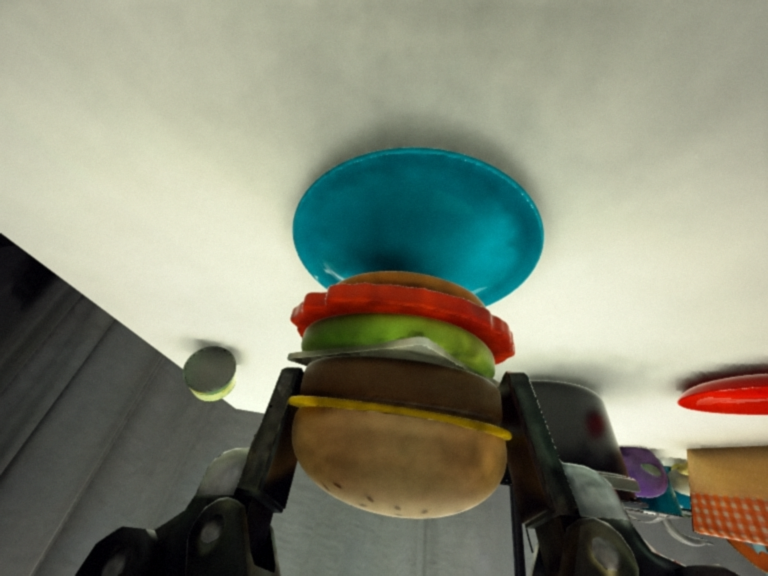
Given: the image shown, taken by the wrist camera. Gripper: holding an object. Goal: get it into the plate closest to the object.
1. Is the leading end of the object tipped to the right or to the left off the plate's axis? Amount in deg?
0 deg
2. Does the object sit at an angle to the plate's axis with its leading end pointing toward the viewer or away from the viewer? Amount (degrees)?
toward, 6 deg
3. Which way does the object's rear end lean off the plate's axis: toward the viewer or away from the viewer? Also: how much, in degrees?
away, 6 deg
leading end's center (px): [403, 307]
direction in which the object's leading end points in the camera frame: [0.12, -0.88, 0.46]
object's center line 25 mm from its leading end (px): [397, 369]
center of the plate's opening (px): [412, 262]
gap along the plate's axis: 19.3 mm
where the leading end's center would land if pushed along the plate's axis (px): [407, 270]
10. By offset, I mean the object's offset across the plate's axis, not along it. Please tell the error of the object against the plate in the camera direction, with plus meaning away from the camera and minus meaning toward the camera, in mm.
+5.8 mm
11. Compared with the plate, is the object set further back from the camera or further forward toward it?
Further back
